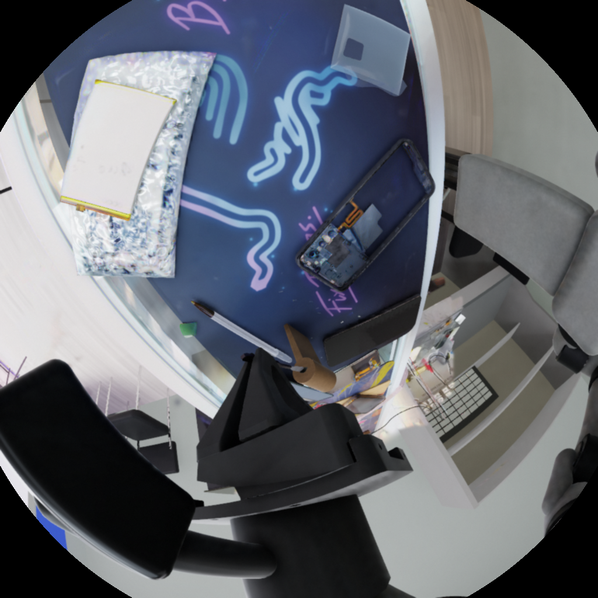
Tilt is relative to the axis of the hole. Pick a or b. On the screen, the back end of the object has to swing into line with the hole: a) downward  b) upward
b

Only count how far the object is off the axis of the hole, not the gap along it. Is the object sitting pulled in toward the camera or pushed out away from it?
Pulled in toward the camera, 5.7 mm.

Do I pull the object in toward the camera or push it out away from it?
Push it out away from the camera, 5.7 mm.

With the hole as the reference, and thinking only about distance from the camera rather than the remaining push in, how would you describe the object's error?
Closer to the camera than the target

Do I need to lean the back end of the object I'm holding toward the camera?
No.

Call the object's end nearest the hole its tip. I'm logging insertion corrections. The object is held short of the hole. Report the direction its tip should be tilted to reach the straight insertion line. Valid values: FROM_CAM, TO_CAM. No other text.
TO_CAM
